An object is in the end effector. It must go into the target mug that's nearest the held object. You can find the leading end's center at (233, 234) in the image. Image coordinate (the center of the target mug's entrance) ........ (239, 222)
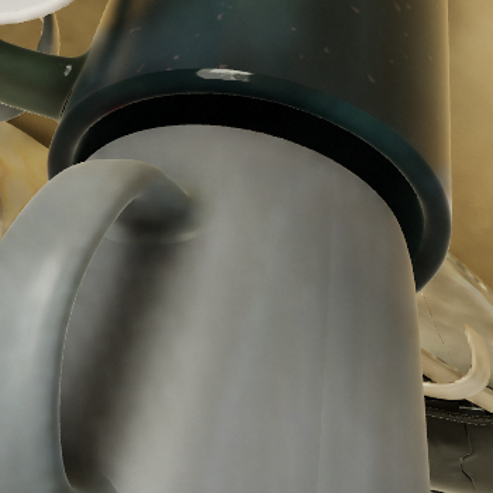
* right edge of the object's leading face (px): (402, 272)
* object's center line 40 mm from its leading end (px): (196, 422)
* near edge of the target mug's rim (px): (263, 101)
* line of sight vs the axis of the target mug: 57.0°
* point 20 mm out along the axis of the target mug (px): (223, 302)
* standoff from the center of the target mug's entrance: 7.0 mm
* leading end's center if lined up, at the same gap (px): (234, 248)
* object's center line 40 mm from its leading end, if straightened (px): (196, 422)
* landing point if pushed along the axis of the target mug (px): (238, 207)
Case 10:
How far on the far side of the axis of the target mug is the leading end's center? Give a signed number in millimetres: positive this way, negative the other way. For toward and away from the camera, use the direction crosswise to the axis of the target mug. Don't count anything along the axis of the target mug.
-5.5
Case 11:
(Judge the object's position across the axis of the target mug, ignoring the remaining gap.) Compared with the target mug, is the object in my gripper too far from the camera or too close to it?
It's too close to the camera.
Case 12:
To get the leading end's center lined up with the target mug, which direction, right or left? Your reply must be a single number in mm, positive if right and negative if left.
0.8
